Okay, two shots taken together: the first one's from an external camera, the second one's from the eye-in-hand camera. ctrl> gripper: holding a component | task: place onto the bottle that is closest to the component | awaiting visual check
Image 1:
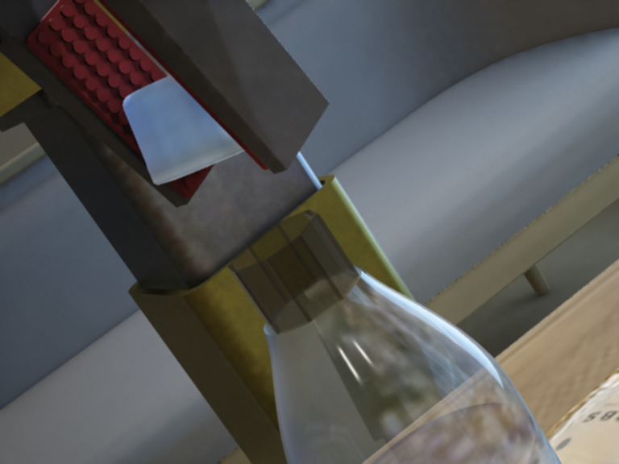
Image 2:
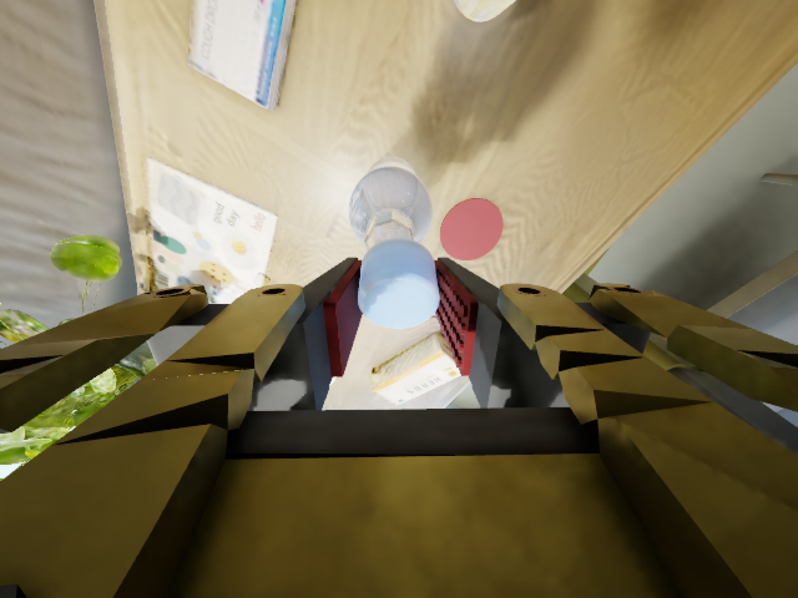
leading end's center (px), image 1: (216, 161)
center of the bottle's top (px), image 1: (272, 240)
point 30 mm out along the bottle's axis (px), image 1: (204, 138)
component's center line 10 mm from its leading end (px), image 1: (200, 123)
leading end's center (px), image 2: (398, 268)
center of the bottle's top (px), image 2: (390, 245)
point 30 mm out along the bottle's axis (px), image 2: (389, 271)
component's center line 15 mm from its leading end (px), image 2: (398, 292)
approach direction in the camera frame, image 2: [-0.02, -0.55, 0.83]
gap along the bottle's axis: 23.1 mm
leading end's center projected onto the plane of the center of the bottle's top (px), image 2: (397, 248)
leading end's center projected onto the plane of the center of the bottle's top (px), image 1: (268, 238)
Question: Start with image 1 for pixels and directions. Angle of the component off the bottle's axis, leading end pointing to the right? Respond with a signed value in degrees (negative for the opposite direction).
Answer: -11
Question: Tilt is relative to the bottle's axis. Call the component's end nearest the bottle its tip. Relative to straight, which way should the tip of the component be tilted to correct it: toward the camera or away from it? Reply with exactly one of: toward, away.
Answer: away
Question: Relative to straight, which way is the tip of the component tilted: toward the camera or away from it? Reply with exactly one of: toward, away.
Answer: toward
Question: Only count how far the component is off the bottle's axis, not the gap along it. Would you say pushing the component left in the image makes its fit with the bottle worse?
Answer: Yes
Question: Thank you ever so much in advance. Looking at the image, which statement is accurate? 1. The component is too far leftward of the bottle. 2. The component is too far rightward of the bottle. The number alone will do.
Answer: 1
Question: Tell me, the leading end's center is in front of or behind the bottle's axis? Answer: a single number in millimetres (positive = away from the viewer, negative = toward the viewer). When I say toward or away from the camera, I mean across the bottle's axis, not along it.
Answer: 4.2
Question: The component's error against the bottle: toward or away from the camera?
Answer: Away
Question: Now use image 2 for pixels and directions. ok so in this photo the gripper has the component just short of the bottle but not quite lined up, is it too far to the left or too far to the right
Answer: too far to the right
